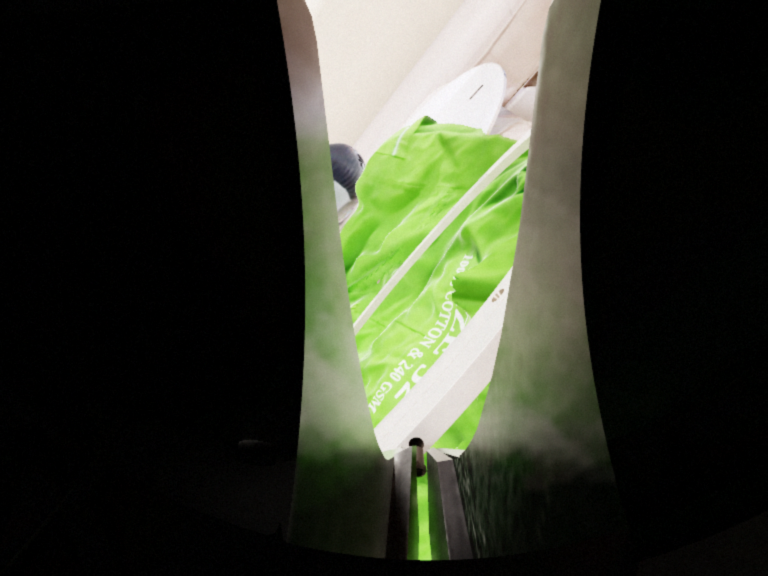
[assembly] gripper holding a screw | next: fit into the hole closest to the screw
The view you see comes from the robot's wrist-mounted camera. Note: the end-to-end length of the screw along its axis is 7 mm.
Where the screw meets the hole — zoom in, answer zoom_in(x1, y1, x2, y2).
zoom_in(370, 410, 470, 510)
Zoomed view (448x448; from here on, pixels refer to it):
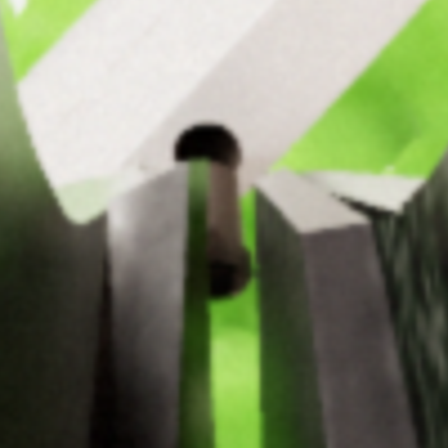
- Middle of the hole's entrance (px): (207, 154)
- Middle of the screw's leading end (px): (206, 182)
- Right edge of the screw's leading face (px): (239, 181)
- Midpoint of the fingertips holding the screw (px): (218, 157)
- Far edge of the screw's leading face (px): (207, 203)
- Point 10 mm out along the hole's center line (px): (212, 246)
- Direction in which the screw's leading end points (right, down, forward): [-0.01, -0.54, 0.84]
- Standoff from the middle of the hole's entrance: 2.0 mm
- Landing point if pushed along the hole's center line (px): (205, 165)
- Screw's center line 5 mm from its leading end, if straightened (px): (208, 228)
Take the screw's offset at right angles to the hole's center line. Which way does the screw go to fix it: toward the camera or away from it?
Toward the camera, 0.8 mm.
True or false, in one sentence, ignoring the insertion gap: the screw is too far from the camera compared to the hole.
True, it is too far from the camera.
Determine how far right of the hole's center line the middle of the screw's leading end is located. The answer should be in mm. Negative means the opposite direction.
-0.2
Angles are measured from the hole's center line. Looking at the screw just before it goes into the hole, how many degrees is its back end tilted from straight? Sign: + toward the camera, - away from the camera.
-22°
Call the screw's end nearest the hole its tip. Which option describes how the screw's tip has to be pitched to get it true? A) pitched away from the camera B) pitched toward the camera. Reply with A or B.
A
